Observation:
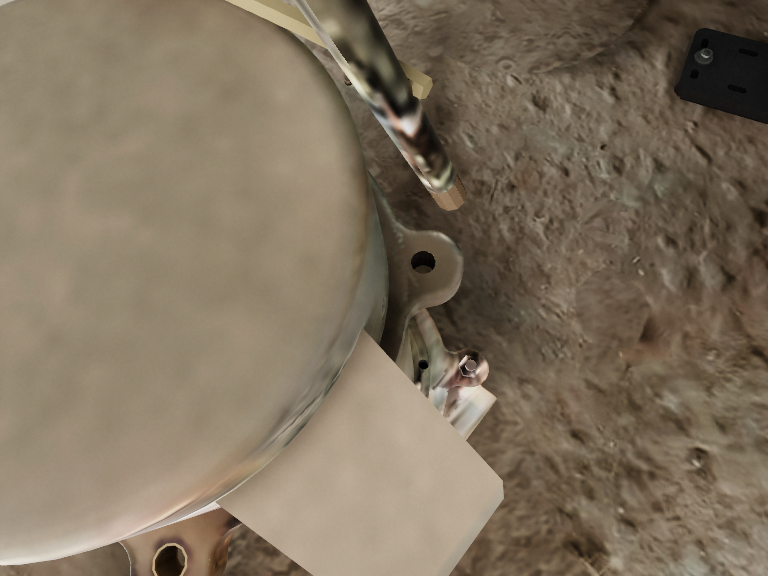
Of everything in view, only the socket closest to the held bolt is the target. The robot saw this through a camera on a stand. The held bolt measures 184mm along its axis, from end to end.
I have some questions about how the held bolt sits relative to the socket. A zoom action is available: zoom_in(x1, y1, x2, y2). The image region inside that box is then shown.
zoom_in(350, 0, 650, 300)
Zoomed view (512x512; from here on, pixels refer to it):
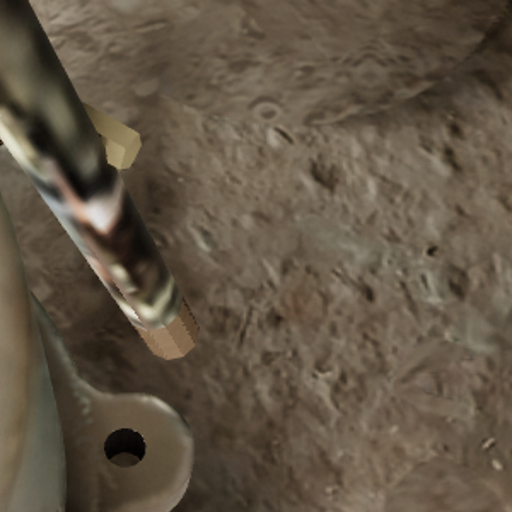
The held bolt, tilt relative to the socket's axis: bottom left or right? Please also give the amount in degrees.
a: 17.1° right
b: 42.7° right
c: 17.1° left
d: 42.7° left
a
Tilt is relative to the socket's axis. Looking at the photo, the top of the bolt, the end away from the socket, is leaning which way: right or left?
left
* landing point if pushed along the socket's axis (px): [158, 456]
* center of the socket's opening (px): [125, 447]
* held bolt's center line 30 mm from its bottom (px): [64, 157]
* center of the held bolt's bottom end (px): [174, 336]
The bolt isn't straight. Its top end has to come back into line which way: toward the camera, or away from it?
away
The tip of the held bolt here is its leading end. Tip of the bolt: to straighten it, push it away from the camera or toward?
Toward
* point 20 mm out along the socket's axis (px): [126, 388]
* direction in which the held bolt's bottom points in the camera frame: [0.37, 0.21, 0.90]
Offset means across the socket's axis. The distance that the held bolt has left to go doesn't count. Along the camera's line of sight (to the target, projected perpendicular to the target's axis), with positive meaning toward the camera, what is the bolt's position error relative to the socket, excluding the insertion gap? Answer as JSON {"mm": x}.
{"mm": 1.0}
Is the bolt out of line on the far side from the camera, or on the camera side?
On the camera side, 1.0 mm.
